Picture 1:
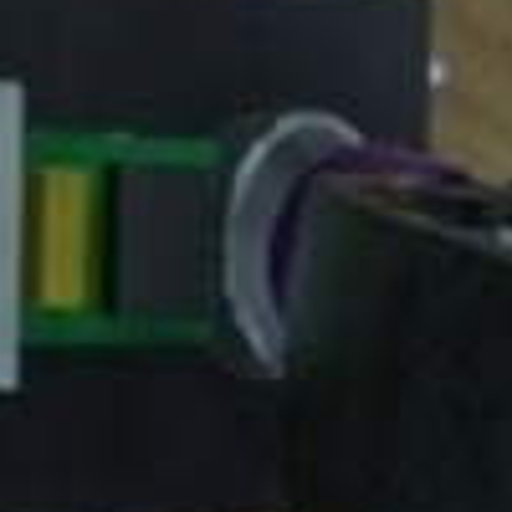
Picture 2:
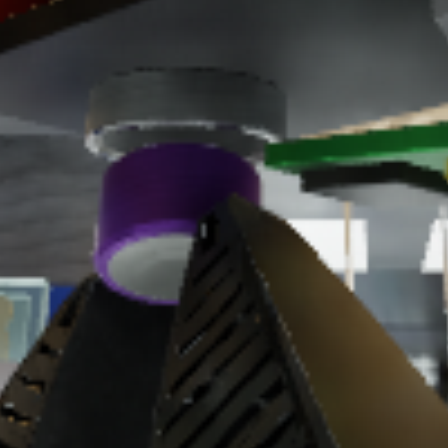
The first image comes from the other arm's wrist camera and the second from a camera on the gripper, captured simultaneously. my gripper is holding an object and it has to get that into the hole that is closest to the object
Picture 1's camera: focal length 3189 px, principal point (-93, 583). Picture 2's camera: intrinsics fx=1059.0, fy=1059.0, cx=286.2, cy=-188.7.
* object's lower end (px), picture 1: (349, 247)
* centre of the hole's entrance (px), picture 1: (312, 245)
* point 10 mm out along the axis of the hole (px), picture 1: (406, 246)
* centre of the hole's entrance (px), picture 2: (186, 147)
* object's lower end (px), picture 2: (182, 182)
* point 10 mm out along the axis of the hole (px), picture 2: (181, 240)
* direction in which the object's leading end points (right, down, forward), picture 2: [-0.03, -0.65, 0.76]
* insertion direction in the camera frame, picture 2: [0.01, -0.86, 0.51]
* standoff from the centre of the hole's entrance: 3.8 mm
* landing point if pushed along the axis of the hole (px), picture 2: (184, 147)
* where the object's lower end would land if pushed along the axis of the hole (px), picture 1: (314, 246)

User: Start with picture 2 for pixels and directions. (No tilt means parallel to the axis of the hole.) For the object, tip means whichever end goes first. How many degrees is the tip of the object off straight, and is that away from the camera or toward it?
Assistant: 19°, away from the camera
